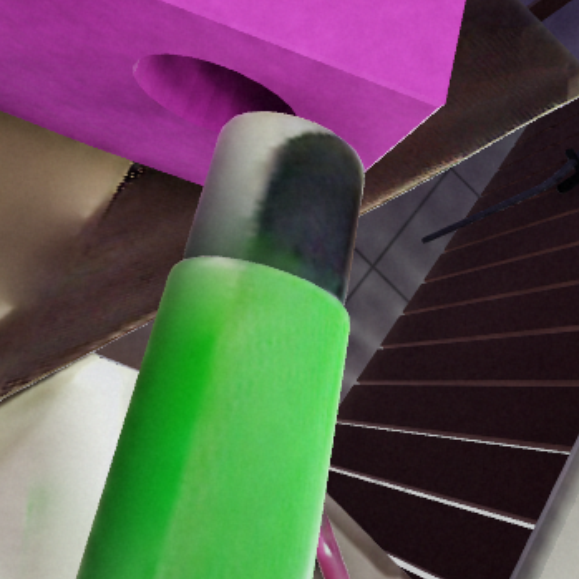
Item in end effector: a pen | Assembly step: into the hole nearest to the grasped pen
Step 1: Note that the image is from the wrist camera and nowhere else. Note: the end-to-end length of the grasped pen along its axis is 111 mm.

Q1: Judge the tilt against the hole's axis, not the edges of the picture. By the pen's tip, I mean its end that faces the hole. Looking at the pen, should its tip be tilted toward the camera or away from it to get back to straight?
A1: toward

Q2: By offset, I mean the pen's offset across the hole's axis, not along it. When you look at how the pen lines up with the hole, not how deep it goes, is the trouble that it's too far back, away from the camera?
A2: No

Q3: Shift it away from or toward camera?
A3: Away

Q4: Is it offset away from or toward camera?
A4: Toward

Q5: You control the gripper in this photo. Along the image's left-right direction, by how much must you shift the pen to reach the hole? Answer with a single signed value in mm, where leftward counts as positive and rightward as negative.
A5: +12 mm

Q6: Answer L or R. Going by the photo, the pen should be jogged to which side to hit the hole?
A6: L

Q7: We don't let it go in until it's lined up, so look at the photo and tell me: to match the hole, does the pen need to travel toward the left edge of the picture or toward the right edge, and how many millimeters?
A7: Toward the left edge, 12 mm

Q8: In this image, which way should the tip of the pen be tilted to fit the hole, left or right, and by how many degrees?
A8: Right, 2 degrees

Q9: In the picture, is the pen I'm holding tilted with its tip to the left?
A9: Yes
